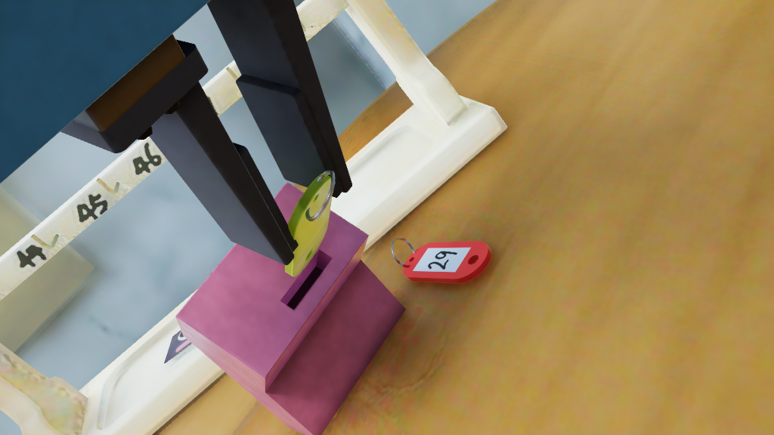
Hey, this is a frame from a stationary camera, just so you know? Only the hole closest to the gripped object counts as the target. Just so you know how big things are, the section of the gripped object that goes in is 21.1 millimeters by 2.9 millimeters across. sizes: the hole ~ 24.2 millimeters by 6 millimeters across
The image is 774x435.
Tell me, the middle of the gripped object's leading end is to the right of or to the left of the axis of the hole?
Left
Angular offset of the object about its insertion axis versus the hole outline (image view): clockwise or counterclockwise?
counterclockwise
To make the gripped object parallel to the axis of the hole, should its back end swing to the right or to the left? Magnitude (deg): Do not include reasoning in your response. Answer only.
Right, 1.0°
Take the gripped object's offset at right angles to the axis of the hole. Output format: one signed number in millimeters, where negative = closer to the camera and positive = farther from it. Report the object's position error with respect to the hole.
1
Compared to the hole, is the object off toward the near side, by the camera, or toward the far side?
Toward the far side, 1 mm.
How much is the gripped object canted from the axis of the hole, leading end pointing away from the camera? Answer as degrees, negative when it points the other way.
-2.0
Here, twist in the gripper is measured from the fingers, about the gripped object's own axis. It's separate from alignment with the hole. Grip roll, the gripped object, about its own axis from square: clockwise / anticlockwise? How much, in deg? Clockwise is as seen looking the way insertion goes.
Anticlockwise, 2.8°
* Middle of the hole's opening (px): [306, 279]
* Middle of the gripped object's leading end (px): [305, 259]
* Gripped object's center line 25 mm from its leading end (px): [308, 228]
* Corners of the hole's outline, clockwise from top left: [319, 249], [332, 258], [293, 310], [280, 300]
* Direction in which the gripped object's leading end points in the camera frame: [-0.14, 0.45, 0.88]
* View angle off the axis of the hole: 19.7°
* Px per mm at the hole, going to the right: 2.8
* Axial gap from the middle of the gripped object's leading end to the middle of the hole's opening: 15 mm
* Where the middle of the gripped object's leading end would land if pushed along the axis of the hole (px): [303, 274]
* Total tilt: 2.2°
